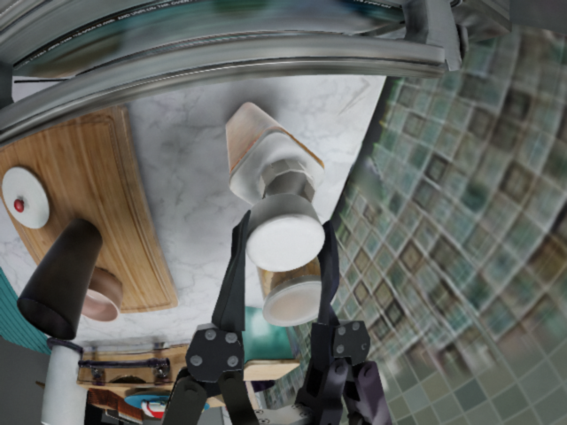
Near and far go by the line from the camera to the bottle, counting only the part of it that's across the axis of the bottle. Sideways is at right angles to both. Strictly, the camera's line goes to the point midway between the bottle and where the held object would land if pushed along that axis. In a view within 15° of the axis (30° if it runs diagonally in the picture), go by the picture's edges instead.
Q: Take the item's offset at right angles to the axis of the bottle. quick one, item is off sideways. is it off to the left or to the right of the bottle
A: to the left

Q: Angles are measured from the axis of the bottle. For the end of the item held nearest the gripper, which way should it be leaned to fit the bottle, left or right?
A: right

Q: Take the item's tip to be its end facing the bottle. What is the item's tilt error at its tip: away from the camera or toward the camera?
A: The tip is off by 2° toward the camera.

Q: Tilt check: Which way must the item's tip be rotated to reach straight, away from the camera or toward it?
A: The tip must be rotated 2° away from the camera.
